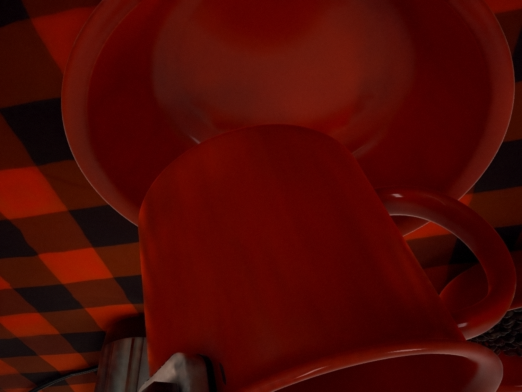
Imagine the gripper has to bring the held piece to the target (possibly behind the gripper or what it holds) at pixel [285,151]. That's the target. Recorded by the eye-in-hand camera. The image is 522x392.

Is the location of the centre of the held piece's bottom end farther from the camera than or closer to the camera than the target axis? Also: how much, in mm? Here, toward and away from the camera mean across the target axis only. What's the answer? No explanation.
farther, 3 mm
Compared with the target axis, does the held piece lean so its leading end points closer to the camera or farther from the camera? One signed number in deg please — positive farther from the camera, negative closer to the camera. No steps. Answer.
3
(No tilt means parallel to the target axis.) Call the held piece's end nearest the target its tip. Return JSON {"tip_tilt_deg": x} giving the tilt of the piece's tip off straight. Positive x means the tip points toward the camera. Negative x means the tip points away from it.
{"tip_tilt_deg": -3}
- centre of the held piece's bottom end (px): [252, 208]
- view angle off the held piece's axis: 50°
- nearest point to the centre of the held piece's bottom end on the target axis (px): [287, 203]
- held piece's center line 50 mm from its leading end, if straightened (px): [251, 345]
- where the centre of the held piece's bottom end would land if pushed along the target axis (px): [252, 156]
